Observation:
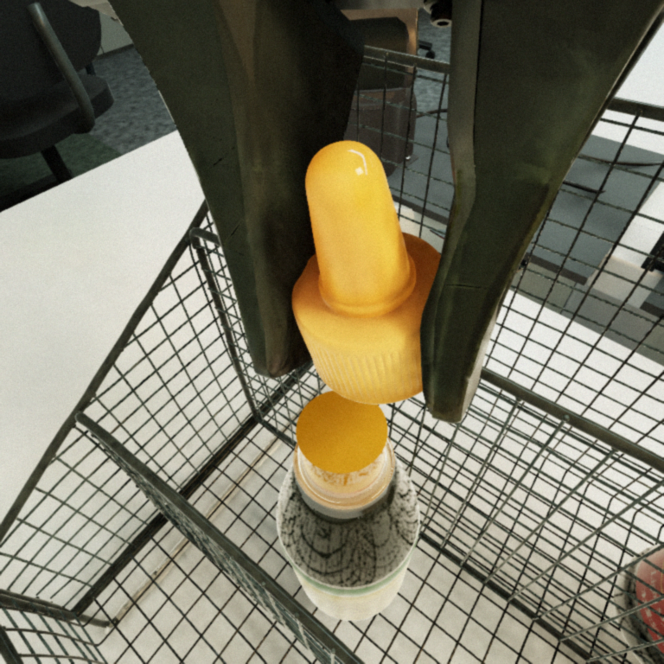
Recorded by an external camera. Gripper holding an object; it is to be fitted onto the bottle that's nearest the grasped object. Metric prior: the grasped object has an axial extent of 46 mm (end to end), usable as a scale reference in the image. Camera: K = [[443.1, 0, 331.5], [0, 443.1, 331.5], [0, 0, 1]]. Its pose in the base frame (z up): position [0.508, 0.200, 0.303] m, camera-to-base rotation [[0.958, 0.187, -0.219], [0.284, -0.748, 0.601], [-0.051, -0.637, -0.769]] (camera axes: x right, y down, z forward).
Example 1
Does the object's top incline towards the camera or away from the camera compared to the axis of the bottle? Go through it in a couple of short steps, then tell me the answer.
If it were straight, the object would be seen about 38° from end-on
It's seen about 35° from end-on
Its top leans 38 - 35 = 3° towards the camera, so its bottom points away from the camera
Answer: towards

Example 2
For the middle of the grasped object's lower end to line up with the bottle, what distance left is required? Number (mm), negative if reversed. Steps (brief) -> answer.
Bottom at [380, 341], bottle at [341, 428]
Gap along the axis ≈ 34.1 mm
Pushed straight on, it lands at [376, 417]
Its miss has a component of 35.2 px right
Scale that way ≈ 3.63 px/mm
Offset = 35.2 / 3.63 = 9.7 mm
Answer: +9.7

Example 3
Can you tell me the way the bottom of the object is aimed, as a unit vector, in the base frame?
[0.14, 0.09, -0.99]

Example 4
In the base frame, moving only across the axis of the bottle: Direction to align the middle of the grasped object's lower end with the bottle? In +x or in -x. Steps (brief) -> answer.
Move right ≈ -9.7 mm, along [0.97, 0.25, 0.00]
Move away from the camera ≈ -3.3 mm, along [-0.25, 0.97, 0.00]
x: -9.7 × 0.97 + -3.3 × -0.25 = -8.6 mm
Answer: -x

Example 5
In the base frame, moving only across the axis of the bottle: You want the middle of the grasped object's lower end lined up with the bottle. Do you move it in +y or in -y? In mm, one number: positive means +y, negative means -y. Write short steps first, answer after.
Move right ≈ -9.7 mm, along [0.97, 0.25, 0.00]
Move away from the camera ≈ -3.3 mm, along [-0.25, 0.97, 0.00]
y: -9.7 × 0.25 + -3.3 × 0.97 = -5.6 mm
Answer: -5.6

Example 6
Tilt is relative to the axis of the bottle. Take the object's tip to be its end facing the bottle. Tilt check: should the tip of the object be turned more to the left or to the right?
left

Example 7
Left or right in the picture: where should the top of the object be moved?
Right

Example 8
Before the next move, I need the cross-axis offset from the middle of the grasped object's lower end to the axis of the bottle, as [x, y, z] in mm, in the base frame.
[-8.6, -5.7, 0.0]

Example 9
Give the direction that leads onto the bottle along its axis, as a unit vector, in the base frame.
[0.00, 0.00, -1.00]

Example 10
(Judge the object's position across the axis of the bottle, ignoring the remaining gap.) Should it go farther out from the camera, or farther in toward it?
Farther in toward the camera, 3.3 mm.

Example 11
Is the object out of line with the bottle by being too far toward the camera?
No
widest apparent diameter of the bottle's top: 92 px
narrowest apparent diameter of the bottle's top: 83 px
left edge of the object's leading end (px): [312, 348]
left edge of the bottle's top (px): [295, 428]
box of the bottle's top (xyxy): [296, 390, 387, 472]
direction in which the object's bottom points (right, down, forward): [0.21, 0.58, 0.78]
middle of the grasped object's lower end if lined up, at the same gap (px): [336, 354]
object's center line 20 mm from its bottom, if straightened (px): [384, 274]
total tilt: 10°
